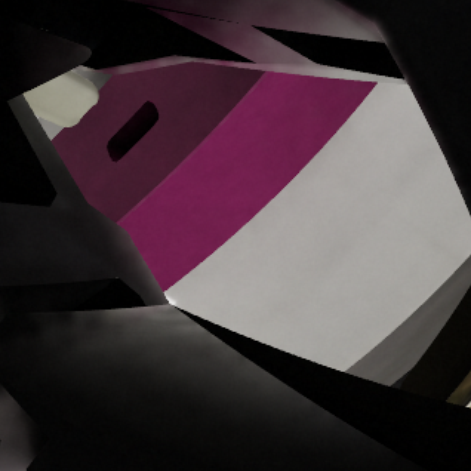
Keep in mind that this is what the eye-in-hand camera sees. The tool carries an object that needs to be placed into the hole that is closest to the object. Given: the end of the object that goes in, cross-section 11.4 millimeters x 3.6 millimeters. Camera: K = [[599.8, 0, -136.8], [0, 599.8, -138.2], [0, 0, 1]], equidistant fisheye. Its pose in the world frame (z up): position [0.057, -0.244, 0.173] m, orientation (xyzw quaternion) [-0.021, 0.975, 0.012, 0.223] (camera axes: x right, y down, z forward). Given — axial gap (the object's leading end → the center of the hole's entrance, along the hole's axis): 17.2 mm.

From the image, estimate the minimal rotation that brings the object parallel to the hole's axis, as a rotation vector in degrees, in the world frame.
[0, -1, 0]

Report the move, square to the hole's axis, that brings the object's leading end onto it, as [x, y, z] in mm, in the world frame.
[2.4, 0.5, -3.4]

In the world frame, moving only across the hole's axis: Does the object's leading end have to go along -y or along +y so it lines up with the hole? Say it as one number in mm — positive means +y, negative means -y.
0

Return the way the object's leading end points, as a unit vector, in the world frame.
[-0.75, 0.49, -0.44]

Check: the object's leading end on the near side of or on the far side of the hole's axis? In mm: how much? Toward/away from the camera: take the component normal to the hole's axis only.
near side, 4 mm

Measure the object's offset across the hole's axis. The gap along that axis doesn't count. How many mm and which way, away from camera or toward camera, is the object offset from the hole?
4 mm toward the camera.
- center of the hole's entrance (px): [132, 131]
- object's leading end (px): [85, 109]
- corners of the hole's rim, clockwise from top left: [150, 96], [161, 117], [113, 165], [104, 144]
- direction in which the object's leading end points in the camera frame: [0.85, 0.52, 0.09]
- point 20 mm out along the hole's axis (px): [65, 98]
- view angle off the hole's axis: 49°
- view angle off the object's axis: 55°
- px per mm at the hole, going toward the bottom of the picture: 4.8
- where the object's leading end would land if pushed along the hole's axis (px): [143, 137]
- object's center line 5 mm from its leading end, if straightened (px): [67, 100]
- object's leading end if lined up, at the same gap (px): [75, 103]
